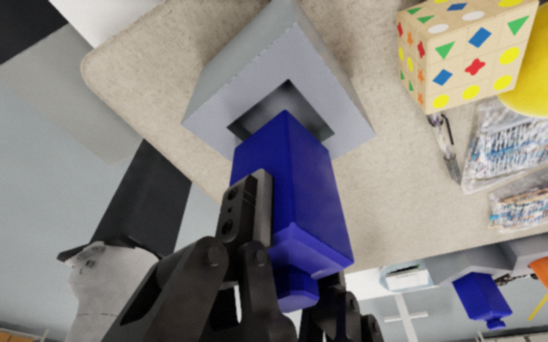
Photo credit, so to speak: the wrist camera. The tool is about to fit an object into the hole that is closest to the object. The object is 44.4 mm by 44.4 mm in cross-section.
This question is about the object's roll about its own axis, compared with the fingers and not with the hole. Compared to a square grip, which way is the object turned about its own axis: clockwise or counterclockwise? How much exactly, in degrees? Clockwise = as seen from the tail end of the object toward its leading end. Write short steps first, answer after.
Across its leading end, its midline runs from [257, 166] to [308, 130]
Square in the fingers, that would run from [257, 165] to [309, 130]
So it's rolled about 1° counterclockwise
=> 1° counterclockwise
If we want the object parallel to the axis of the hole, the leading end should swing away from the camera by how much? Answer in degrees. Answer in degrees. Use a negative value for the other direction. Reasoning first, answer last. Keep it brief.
If it were straight, the object would be seen about 41° from end-on
It's seen about 41° from end-on
Its tail end leans 41 - 41 = 0°
=> 0
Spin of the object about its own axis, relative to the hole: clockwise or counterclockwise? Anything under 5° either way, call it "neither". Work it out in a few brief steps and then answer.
Across its leading end, its midline runs from [257, 166] to [308, 130]
Matched to the hole, that would run from [256, 165] to [310, 131]
So it's rolled about 3° counterclockwise
=> neither
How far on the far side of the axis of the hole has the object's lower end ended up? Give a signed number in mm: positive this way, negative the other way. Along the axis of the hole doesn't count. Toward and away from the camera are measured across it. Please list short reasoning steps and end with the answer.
Leading end at [281, 149], hole at [281, 130]
Gap along the axis ≈ 4.1 mm
Pushed straight in, it lands at [281, 145]
Its miss has a component of 14.8 px away from the camera
Scale that way ≈ 1.21 px/mm
Offset = 14.8 / 1.21 = 12.2 mm
=> 12.2
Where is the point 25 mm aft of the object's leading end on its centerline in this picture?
[283, 177]
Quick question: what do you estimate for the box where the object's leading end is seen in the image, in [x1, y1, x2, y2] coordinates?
[233, 107, 329, 181]
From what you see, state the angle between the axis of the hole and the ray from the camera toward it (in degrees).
37
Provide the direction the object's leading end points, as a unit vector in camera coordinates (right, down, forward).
[-0.01, -0.71, 0.70]
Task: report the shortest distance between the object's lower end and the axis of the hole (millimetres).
12.2
